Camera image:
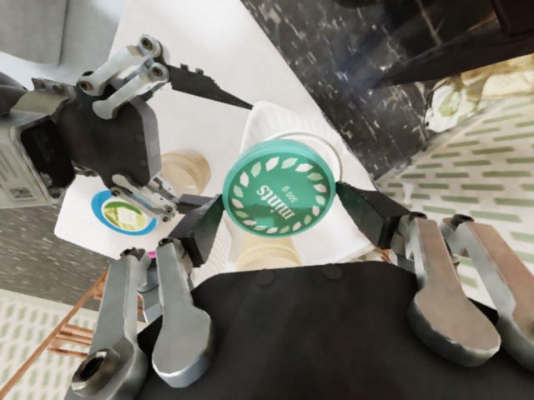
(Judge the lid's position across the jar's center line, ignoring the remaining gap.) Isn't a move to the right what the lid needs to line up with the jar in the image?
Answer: Yes
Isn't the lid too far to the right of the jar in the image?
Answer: No
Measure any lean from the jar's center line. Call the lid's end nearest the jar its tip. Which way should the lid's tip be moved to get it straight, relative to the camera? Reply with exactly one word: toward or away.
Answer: away
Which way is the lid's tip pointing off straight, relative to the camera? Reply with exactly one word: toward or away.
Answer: toward
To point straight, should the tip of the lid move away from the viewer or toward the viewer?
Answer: away
